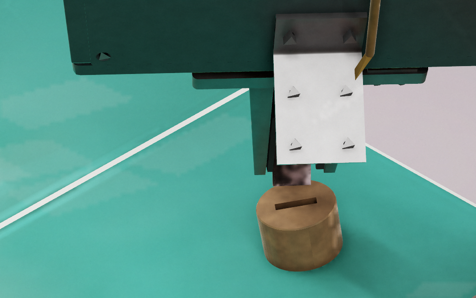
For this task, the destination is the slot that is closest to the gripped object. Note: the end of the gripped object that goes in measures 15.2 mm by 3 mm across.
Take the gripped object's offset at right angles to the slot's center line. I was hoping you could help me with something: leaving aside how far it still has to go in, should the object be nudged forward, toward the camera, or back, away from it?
forward
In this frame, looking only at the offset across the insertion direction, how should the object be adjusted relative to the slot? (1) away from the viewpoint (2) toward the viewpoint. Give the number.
2
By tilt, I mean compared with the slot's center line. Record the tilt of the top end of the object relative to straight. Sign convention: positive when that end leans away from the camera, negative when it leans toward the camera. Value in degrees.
20°
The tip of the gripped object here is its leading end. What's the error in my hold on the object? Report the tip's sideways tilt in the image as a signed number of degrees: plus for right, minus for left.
-9°
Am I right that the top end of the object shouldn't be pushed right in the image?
Yes
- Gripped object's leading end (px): (291, 184)
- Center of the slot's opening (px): (295, 203)
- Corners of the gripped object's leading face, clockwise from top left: (272, 184), (310, 183), (311, 185), (272, 186)
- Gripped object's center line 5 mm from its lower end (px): (291, 172)
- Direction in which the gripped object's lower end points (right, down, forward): [0.02, 0.97, 0.25]
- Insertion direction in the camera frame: [0.16, 0.81, 0.56]
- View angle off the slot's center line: 53 deg
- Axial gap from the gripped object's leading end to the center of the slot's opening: 5.2 mm
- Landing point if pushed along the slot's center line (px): (293, 195)
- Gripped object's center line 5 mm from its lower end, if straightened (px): (289, 174)
